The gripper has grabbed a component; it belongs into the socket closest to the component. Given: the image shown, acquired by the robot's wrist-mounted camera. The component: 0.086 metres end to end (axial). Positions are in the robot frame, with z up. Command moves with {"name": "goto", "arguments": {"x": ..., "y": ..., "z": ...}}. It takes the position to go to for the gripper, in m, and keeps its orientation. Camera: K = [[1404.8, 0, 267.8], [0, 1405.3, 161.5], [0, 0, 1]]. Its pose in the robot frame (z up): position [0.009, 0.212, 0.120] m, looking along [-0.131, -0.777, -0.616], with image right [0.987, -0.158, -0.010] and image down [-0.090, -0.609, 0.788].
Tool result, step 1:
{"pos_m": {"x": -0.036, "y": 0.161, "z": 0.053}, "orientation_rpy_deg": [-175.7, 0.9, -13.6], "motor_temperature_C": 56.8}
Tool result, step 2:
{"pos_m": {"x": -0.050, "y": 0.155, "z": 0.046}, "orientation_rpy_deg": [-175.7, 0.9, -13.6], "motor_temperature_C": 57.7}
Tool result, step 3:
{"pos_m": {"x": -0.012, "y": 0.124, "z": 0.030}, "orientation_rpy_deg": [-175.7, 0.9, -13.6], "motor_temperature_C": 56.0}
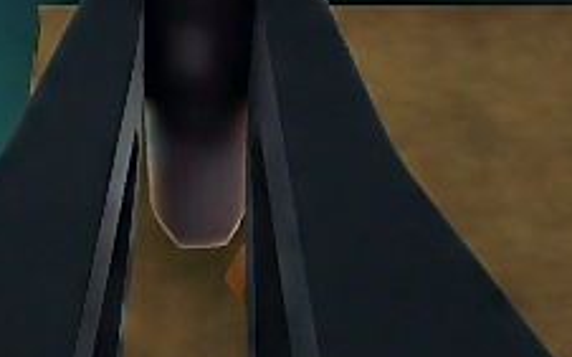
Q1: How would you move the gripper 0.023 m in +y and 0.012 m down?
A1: {"name": "goto", "arguments": {"x": -0.012, "y": 0.147, "z": 0.018}}
